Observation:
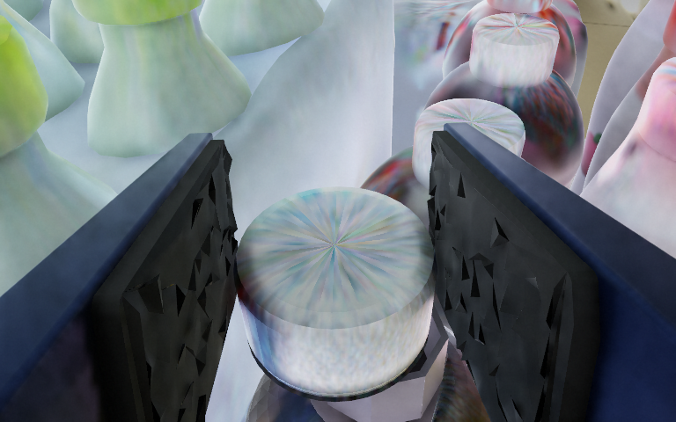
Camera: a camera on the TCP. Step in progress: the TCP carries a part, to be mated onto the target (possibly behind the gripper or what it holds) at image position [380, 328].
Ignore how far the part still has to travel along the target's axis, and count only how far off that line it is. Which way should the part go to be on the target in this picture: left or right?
right
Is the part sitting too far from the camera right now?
No
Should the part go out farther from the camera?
Yes
